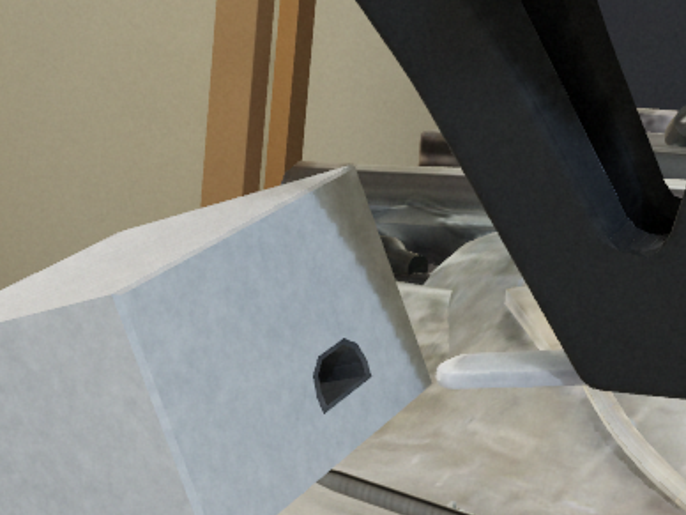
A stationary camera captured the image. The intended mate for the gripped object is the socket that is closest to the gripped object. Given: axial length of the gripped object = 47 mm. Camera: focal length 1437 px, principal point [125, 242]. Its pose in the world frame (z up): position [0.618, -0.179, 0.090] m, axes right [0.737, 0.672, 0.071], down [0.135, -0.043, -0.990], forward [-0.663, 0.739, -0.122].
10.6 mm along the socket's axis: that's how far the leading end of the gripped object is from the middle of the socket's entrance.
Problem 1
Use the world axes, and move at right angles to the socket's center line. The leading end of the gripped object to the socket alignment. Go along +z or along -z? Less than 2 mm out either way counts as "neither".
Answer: neither
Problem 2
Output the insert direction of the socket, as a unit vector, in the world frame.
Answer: [-0.94, 0.00, -0.33]
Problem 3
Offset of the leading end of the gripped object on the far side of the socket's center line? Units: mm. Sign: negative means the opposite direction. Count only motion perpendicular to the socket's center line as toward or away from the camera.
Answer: 2.1
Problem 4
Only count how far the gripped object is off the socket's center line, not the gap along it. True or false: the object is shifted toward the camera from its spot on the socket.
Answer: False
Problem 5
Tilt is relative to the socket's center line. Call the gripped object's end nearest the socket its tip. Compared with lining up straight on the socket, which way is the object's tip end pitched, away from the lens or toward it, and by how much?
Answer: Toward the lens, 3°
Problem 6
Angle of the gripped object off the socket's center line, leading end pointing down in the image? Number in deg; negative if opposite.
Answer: -7
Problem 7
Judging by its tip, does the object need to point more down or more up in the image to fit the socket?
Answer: down
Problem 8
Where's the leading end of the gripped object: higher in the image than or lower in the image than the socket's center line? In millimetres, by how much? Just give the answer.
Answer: 1.6 mm lower
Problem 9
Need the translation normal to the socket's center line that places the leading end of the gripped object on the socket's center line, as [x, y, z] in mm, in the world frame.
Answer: [-0.5, -2.1, 1.5]
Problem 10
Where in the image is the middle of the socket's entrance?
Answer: [339, 371]
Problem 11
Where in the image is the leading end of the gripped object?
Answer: [437, 369]
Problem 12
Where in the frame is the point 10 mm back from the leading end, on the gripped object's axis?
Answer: [528, 366]
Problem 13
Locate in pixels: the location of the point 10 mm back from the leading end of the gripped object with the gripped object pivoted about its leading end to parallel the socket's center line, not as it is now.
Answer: [525, 355]
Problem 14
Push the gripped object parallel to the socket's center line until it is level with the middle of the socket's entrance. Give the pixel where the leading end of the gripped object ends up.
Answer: [353, 383]
